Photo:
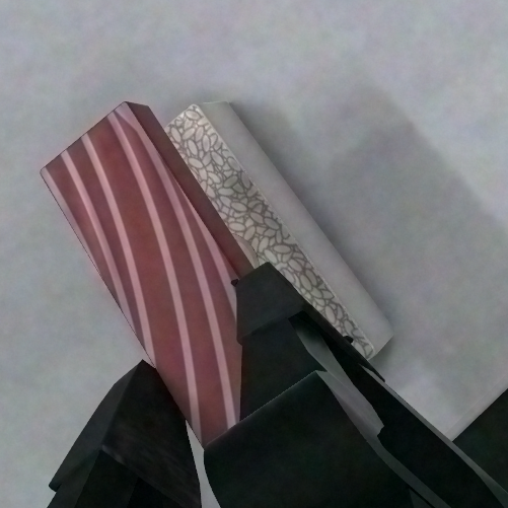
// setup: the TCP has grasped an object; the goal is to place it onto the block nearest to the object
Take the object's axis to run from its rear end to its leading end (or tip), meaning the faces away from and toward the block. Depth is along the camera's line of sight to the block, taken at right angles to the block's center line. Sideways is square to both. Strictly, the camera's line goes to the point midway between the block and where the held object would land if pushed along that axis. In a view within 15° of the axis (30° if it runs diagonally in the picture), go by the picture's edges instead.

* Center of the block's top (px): (225, 267)
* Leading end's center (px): (200, 291)
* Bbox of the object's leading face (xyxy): [62, 100, 362, 500]
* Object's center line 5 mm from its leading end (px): (189, 292)
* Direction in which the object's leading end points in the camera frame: [0.45, 0.10, 0.89]
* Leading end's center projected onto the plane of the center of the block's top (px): (264, 257)
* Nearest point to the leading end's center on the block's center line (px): (156, 301)
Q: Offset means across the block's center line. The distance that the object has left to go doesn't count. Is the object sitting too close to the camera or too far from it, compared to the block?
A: Too close
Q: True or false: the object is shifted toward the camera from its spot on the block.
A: True
